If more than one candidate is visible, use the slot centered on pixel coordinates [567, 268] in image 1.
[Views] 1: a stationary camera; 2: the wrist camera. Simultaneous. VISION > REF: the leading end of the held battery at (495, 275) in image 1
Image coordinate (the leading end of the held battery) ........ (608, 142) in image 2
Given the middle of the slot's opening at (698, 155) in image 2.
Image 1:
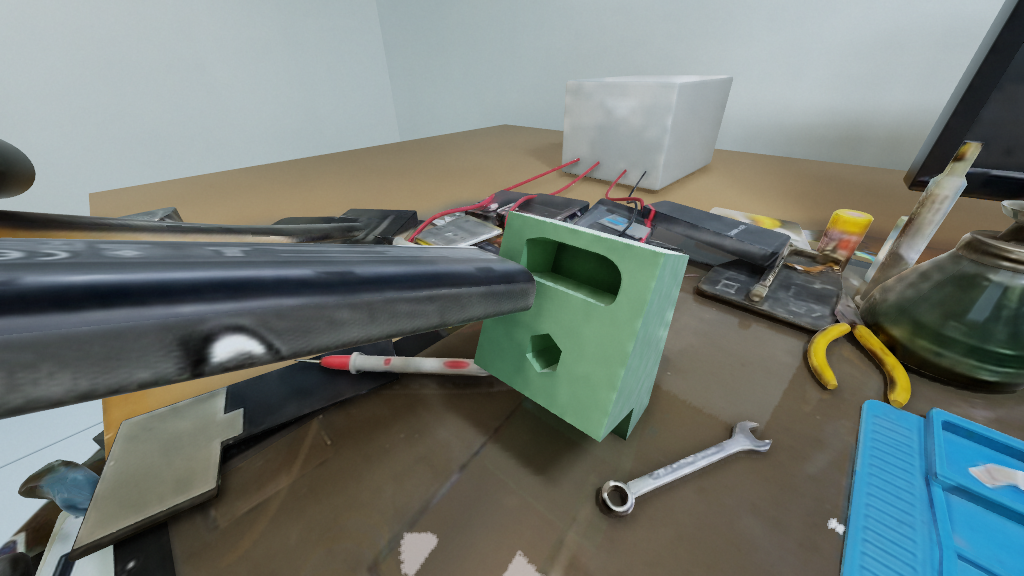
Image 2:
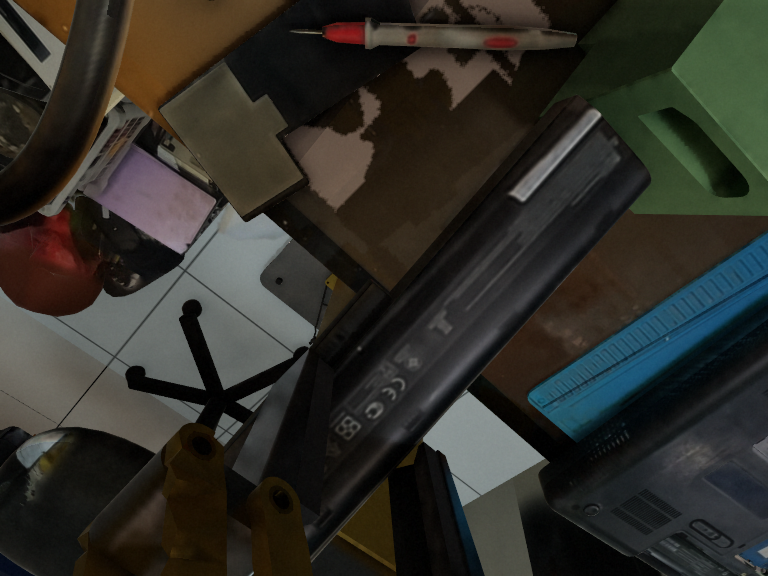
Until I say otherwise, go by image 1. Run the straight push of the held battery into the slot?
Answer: Not yet. Tilt the held battery's rear end 3.6 degrees closer to the camera, pivoting on its leading end. Shift the held battery 2 mm up in the image and 28 mm closer to the camera. Then guide it straight in.
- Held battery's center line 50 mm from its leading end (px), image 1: (390, 283)
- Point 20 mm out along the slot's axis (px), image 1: (541, 268)
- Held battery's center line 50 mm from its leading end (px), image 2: (516, 245)
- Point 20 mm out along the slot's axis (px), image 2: (663, 200)
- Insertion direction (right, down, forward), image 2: [0.61, -0.79, -0.02]
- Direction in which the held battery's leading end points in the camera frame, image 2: [0.66, -0.75, -0.05]
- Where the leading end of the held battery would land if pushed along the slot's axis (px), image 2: (630, 113)
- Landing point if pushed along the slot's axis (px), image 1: (513, 274)
